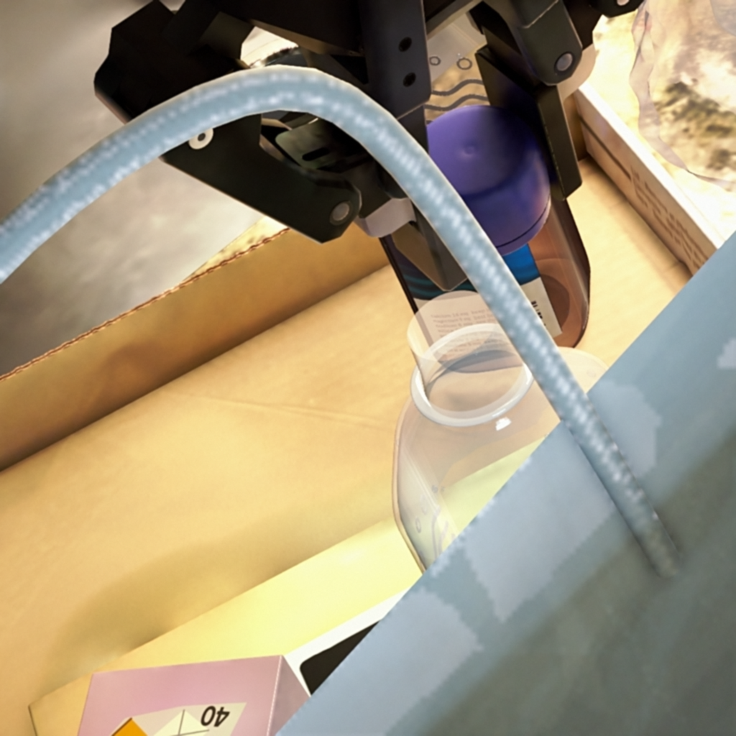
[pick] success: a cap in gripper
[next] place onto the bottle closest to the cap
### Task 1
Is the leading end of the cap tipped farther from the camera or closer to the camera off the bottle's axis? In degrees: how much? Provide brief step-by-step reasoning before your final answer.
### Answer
If it were straight, the cap would be seen about 49° from end-on
It's seen about 40° from end-on
Its tail end leans 49 - 40 = 9° closer to the camera, so its leading end points farther from the camera
Answer: farther, 9°
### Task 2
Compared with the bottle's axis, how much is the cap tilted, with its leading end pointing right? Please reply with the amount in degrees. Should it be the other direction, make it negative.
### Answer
-3
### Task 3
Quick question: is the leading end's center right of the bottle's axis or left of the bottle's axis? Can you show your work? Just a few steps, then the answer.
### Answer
Leading end at (488, 210), bottle at (451, 325)
Gap along the axis ≈ 37.4 mm
Pushed straight on, it lands at (532, 318)
Its miss has a component of 76.9 px right
Scale that way ≈ 4.1 px/mm
Offset = 76.9 / 4.1 = 18.8 mm
Answer: right
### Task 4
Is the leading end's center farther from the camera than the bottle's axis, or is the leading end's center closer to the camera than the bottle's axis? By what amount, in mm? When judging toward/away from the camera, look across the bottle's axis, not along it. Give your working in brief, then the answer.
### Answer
Leading end at (488, 210), bottle at (451, 325)
Gap along the axis ≈ 37.4 mm
Pushed straight on, it lands at (532, 318)
Its miss has a component of 25.6 px closer to the camera
Scale that way ≈ 2.84 px/mm
Offset = 25.6 / 2.84 = 9.0 mm
Answer: closer, 9.0 mm
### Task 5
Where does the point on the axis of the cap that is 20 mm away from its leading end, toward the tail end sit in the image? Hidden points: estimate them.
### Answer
(471, 155)
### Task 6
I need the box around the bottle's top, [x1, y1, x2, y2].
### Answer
[406, 290, 496, 360]
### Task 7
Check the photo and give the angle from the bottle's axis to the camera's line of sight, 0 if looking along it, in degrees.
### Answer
46°
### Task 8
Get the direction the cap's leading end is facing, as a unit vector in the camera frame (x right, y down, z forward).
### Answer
[0.24, 0.55, 0.80]
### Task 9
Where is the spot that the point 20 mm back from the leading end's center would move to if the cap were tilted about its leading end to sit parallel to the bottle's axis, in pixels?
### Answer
(463, 147)
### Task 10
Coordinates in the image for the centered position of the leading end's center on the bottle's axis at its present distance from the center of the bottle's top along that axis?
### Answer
(404, 219)
